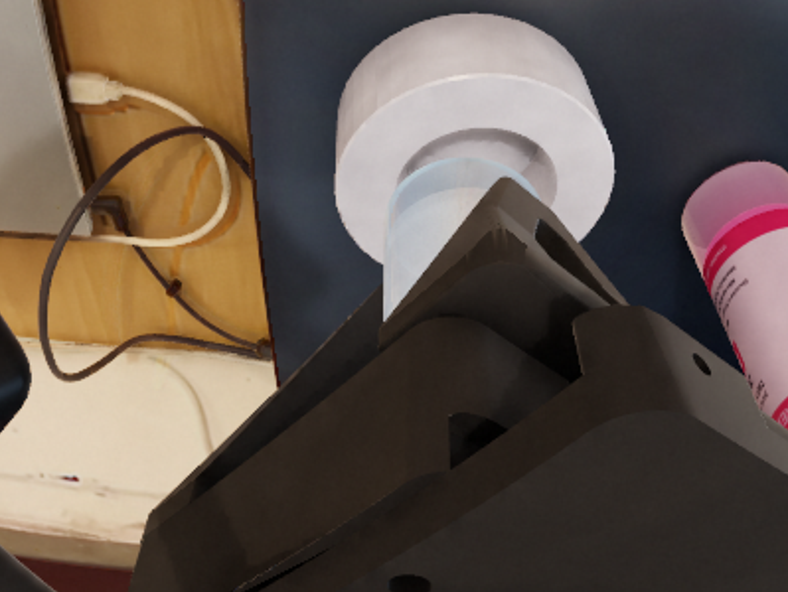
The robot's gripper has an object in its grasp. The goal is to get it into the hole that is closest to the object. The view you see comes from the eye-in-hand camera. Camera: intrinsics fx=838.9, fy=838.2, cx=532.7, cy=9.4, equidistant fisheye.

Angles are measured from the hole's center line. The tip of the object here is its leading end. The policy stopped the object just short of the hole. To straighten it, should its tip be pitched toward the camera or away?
Its tip should be pitched toward the camera.
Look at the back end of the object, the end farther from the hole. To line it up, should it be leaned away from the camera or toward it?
Away
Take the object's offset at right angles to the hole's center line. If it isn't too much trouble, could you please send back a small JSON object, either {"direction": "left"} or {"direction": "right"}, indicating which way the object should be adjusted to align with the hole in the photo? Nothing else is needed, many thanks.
{"direction": "right"}
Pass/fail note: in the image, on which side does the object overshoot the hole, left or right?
Left
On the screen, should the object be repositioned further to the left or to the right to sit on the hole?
It should be repositioned further to the right.
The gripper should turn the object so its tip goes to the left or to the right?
So the tip goes to the left.
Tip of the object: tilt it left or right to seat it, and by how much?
Left by 2.7°
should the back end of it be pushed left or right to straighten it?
right
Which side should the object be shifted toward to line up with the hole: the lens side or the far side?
the far side
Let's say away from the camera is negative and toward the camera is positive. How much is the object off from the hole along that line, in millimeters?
+4.1 mm
